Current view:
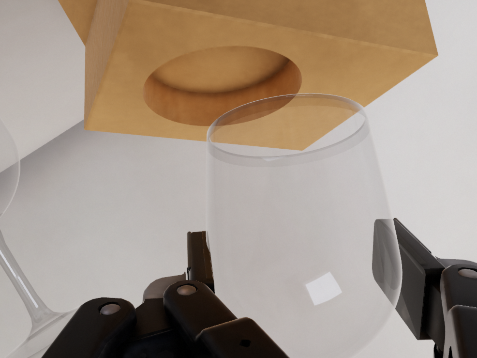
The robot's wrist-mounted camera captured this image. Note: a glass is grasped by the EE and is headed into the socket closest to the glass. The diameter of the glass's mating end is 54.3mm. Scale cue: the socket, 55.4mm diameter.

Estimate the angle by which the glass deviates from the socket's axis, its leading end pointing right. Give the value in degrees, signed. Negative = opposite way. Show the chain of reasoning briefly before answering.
Leading end at (284, 129)
50 mm back along its center line: (302, 281)
If it were straight, that would be at (303, 281)
The difference has a component of 1.6 px left
At about 3.39 px/mm, that's 1.6 / 3.39 = 0.5 mm
Its back end leans asin(0.5 / 50) = 1° that way, so its leading end points right
=> 1
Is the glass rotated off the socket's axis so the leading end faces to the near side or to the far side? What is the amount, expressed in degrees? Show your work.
If it were straight, the glass would be seen about 66° from end-on
It's seen about 68° from end-on
Its back end leans 68 - 66 = 2° to the far side, so its leading end points to the near side
=> Near side, 2 degrees
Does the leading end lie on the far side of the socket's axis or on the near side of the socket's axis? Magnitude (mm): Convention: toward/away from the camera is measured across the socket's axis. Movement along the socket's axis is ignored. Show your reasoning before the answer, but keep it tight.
Leading end at (284, 129), socket at (221, 92)
Gap along the axis ≈ 17.6 mm
Pushed straight in, it lands at (279, 82)
Its miss has a component of 2.0 px to the near side
Scale that way ≈ 1.42 px/mm
Offset = 2.0 / 1.42 = 1.4 mm
=> Near side, 1.4 mm
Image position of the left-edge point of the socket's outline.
(145, 102)
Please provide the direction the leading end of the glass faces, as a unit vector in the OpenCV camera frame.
[-0.05, -0.96, 0.29]
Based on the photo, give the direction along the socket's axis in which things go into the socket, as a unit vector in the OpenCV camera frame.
[-0.05, -0.95, 0.32]
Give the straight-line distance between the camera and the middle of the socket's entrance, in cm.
17.8 cm
